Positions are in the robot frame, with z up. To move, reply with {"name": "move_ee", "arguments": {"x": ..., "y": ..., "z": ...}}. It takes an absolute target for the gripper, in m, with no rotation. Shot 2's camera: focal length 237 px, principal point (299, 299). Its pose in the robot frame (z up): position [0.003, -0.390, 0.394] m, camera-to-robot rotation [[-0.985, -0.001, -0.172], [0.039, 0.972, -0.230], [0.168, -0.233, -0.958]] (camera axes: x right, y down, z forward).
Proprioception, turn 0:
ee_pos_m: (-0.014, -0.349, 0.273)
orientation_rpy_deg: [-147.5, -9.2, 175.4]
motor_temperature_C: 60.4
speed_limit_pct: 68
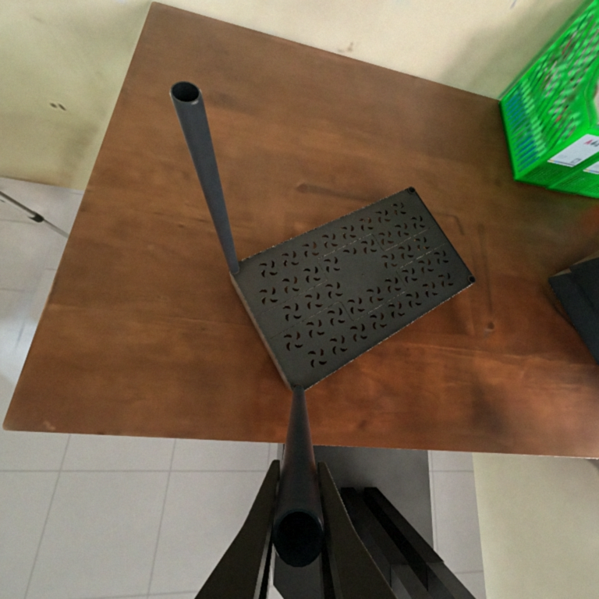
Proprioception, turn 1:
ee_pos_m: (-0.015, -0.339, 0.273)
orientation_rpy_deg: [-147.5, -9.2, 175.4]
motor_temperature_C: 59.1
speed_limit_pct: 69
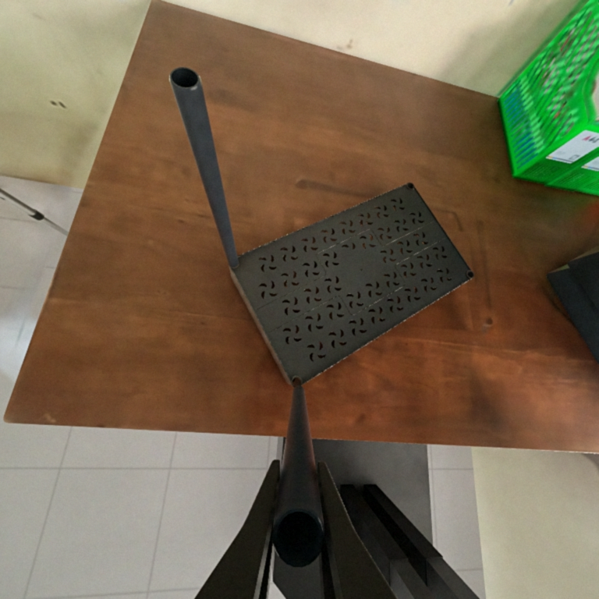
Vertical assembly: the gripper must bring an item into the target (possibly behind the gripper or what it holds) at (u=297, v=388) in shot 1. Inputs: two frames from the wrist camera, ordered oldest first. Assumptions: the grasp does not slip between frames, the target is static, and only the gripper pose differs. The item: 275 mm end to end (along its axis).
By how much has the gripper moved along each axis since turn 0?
(-0.001, 0.010, 0.000)
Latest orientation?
[-147.5, -9.2, 175.4]
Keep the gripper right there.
{"name": "move_ee", "arguments": {"x": -0.015, "y": -0.339, "z": 0.273}}
